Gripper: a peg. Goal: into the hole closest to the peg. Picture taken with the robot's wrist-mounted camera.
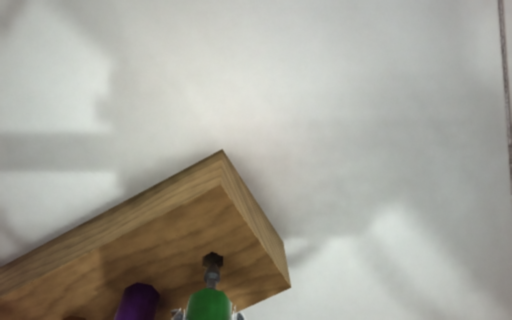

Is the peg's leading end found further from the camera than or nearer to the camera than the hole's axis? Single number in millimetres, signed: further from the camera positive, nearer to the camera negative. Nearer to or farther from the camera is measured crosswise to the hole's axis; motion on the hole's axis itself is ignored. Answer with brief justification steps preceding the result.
Leading end at [213, 264], hole at [212, 261]
Gap along the axis ≈ 4.1 mm
Pushed straight in, it lands at [213, 255]
Its miss has a component of 6.0 px nearer to the camera
Scale that way ≈ 2.64 px/mm
Offset = 6.0 / 2.64 = 2.3 mm
Final answer: -2.3
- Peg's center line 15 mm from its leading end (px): [209, 301]
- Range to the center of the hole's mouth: 13.3 cm
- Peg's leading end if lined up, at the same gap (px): [212, 270]
